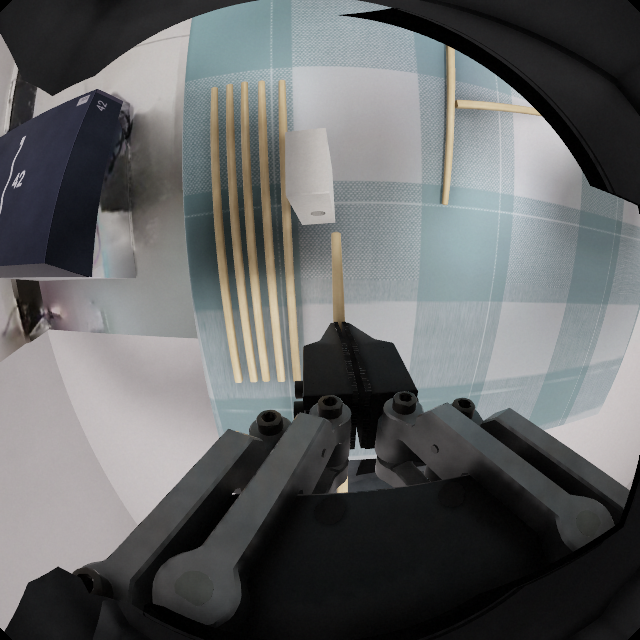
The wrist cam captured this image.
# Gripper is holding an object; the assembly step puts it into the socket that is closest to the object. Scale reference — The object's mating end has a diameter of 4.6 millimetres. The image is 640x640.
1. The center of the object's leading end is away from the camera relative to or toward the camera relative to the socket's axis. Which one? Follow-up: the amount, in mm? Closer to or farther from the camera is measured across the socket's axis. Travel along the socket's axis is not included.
Away, 4.0 mm
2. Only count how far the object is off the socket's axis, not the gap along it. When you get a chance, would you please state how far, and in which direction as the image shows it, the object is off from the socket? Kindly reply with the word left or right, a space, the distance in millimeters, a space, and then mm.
right 7.2 mm
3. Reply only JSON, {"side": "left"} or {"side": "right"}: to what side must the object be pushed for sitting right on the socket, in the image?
{"side": "left"}
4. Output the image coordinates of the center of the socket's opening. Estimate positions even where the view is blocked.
(318, 213)
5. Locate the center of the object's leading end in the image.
(335, 232)
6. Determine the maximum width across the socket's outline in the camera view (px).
15 px
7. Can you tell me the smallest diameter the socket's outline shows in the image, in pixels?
5 px
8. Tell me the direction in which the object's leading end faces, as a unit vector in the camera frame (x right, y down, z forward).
[-0.03, -1.00, -0.04]
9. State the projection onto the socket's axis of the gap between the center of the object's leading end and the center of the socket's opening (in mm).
7.7 mm
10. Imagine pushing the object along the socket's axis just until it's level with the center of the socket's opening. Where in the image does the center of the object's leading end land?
(334, 215)
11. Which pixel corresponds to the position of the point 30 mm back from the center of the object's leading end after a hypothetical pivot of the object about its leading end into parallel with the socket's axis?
(339, 301)
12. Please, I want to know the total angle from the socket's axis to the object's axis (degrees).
1.5 deg
